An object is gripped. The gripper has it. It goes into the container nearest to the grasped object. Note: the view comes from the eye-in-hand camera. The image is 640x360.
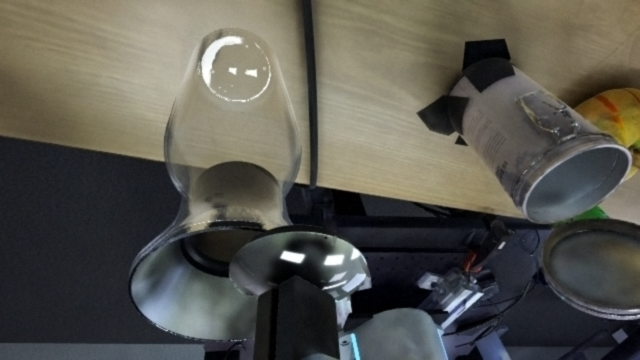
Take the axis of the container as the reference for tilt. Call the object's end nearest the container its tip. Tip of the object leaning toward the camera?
Yes

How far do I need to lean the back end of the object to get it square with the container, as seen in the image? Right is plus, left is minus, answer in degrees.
6.5°

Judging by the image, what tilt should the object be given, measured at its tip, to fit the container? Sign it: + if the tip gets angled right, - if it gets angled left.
-6.5°

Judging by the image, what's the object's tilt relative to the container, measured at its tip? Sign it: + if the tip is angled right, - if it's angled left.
6.5°

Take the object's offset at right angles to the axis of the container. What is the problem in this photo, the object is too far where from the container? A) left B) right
B

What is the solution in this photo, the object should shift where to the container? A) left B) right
A

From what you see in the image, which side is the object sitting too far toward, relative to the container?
The right

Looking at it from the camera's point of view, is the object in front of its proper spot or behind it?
front

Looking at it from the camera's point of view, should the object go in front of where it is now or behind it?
behind
